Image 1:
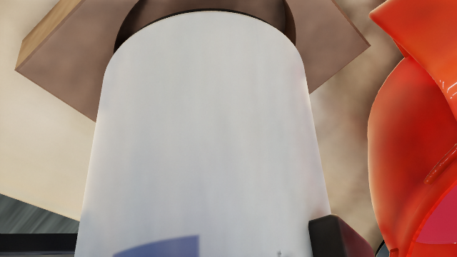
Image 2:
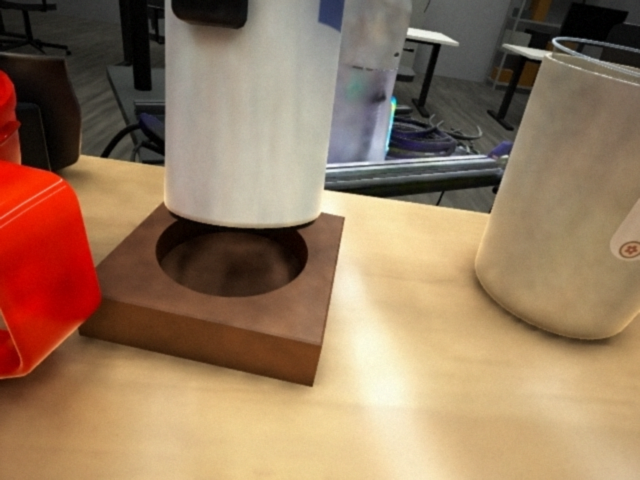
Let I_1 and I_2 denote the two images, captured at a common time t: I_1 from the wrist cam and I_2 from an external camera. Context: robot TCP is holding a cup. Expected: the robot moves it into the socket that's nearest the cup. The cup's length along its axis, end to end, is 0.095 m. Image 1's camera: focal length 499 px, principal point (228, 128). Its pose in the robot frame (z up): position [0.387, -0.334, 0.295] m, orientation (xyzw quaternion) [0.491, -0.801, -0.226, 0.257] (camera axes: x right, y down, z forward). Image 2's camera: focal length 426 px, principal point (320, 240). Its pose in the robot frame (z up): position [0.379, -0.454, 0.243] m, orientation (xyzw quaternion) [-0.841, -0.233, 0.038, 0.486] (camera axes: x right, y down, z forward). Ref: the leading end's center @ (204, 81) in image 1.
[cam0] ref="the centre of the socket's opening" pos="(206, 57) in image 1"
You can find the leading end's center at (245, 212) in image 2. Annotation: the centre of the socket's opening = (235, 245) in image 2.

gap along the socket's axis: 17.0 mm

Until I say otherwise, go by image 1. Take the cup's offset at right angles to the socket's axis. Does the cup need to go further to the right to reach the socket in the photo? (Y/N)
Y
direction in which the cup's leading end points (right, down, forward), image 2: [-0.10, 0.96, 0.28]
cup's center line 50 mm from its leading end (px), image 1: (206, 210)
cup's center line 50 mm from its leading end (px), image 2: (251, 91)

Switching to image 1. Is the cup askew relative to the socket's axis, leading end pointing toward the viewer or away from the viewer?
toward

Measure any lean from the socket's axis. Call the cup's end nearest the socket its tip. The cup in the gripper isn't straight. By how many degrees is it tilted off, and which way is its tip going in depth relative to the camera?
12°, tip toward the camera
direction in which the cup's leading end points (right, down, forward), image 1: [-0.05, -0.79, 0.61]
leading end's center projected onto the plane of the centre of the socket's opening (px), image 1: (197, 57)
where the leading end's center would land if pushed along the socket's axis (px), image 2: (242, 244)
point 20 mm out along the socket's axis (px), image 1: (215, 86)

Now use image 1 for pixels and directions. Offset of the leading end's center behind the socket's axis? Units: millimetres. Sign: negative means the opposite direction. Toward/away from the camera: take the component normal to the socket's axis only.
-1.1

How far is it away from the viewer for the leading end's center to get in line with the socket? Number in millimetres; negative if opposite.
+1.1
